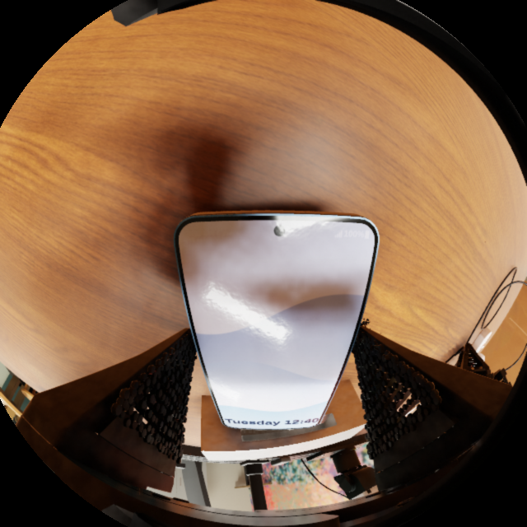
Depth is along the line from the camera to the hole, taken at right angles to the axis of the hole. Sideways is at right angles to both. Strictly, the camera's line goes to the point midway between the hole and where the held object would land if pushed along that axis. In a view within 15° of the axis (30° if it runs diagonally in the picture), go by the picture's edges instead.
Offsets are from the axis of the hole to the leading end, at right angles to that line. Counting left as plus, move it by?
-15.8 mm
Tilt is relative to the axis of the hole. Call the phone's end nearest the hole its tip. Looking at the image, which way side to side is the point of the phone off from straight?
Right
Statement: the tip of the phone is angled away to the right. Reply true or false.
true
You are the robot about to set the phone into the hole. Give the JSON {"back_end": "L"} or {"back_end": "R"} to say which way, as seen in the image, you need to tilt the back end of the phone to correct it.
{"back_end": "R"}
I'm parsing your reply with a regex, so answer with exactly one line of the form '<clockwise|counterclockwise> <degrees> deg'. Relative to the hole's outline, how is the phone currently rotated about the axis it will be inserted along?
clockwise 10 deg
